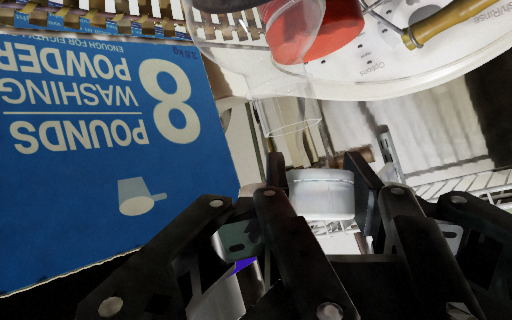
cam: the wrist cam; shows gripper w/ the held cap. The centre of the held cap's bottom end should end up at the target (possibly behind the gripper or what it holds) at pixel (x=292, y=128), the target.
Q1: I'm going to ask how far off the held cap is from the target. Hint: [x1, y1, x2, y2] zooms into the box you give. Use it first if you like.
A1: [220, 110, 380, 270]
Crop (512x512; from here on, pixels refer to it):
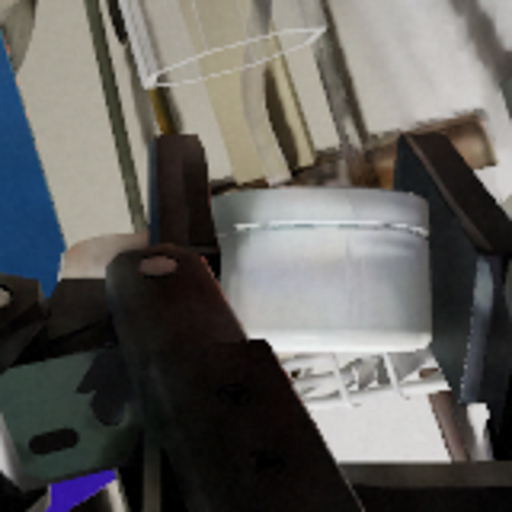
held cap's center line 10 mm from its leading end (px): [312, 278]
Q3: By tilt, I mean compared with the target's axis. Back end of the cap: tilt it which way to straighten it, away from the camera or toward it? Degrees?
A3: Away from the camera, 9.4°
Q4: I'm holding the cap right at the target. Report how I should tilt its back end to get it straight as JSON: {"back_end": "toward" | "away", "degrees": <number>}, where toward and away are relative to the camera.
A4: {"back_end": "away", "degrees": 9.4}
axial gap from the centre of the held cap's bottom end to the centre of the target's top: 22.0 mm
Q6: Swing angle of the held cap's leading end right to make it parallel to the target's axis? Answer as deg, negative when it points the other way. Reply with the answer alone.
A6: -14.5
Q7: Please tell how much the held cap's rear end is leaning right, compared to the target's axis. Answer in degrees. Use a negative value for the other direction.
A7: -14.5
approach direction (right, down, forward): [-0.27, -0.96, 0.08]
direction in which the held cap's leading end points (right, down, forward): [0.00, -0.98, 0.20]
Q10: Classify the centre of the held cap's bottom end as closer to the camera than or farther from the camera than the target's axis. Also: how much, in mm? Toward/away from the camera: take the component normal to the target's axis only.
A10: Hard to tell from this view: probably between 4.0 mm closer and 10.0 mm farther. A closer look or another angle would help.
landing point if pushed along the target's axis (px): [264, 52]
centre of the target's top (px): [232, 59]
